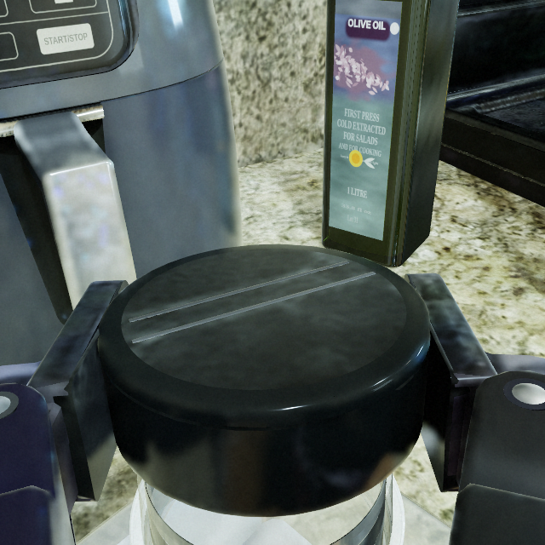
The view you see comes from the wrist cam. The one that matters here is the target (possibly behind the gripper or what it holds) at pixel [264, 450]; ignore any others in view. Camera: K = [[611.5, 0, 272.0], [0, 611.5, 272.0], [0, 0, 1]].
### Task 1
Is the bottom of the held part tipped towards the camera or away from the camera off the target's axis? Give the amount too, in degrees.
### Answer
Towards, 6.1°

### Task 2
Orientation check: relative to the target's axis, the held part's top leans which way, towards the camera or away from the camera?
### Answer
Away

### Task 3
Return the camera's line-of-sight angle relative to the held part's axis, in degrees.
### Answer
52.5°

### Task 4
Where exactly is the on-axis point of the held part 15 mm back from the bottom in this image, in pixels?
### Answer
[264, 328]

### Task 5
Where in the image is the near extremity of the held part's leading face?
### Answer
[273, 520]

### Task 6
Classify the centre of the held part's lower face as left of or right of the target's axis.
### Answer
Right

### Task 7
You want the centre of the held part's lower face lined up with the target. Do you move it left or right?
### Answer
Left

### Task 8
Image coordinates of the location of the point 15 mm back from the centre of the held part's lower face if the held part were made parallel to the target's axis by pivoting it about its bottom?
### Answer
[265, 333]

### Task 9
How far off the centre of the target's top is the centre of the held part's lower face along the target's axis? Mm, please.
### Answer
13 mm

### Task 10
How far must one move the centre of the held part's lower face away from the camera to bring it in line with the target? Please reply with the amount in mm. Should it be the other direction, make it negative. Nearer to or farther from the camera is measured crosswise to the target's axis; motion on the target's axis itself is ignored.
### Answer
0

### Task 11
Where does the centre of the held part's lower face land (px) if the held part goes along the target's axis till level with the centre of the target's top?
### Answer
[269, 449]

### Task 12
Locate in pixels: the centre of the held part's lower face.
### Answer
[268, 399]
